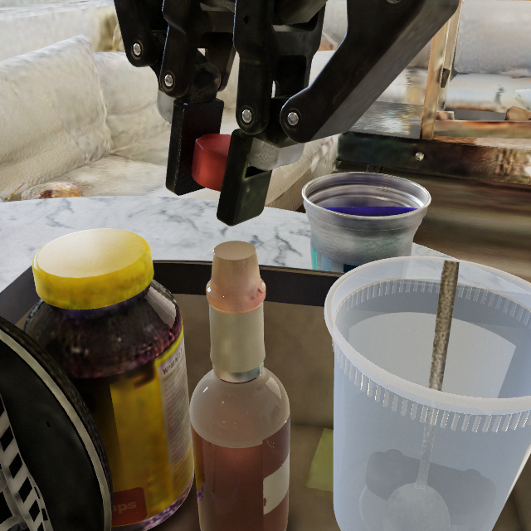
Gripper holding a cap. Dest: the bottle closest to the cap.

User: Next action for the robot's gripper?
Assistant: Swing the cap's back end 11° to the left and 4° further from the camera, pivoting on its bottom. Shift the cap 4.0 mm to the right and 3.2 mm nearer to the camera. Then guide it straight on.
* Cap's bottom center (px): (222, 179)
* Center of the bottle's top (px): (234, 249)
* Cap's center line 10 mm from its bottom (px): (226, 155)
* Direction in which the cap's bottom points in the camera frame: [-0.19, 0.83, 0.52]
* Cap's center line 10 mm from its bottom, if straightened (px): (221, 154)
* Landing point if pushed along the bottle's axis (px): (225, 246)
